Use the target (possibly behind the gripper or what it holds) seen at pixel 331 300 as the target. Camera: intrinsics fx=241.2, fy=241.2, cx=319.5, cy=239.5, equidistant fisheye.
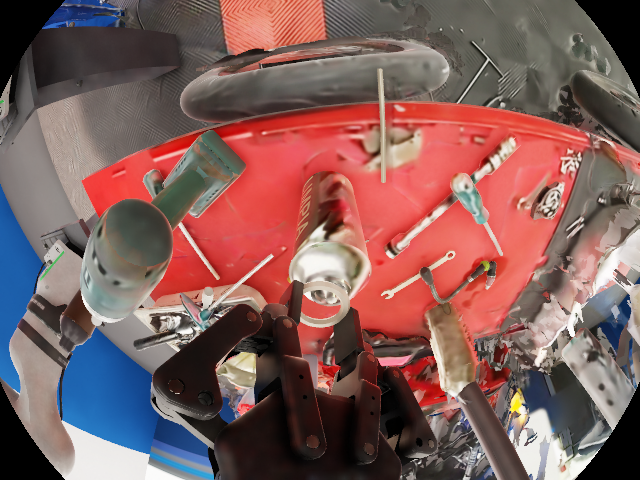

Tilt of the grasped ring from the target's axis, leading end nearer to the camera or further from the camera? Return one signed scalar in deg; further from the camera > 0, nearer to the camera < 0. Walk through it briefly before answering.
Leading end at (319, 302)
10 mm back along its center line: (319, 312)
If it were straight, that would be at (319, 314)
The difference has a component of 1.6 px nearer to the camera
At about 0.86 px/mm, that's 1.6 / 0.86 = 1.9 mm
Its tail end leans asin(1.9 / 10) = 11° that way, so its leading end points further from the camera
Answer: 11

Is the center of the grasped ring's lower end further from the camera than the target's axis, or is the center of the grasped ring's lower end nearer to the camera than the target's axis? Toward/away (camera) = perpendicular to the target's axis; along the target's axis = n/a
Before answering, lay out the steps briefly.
Leading end at (319, 302), target at (331, 300)
Gap along the axis ≈ 5.8 mm
Pushed straight on, it lands at (319, 296)
Its miss has a component of 3.9 px nearer to the camera
Scale that way ≈ 0.88 px/mm
Offset = 3.9 / 0.88 = 4.4 mm
Answer: nearer
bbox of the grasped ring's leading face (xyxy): [291, 279, 348, 322]
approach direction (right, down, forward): [0.01, -0.61, 0.79]
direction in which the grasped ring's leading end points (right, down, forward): [0.02, -0.45, 0.89]
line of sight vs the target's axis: 52°
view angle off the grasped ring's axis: 42°
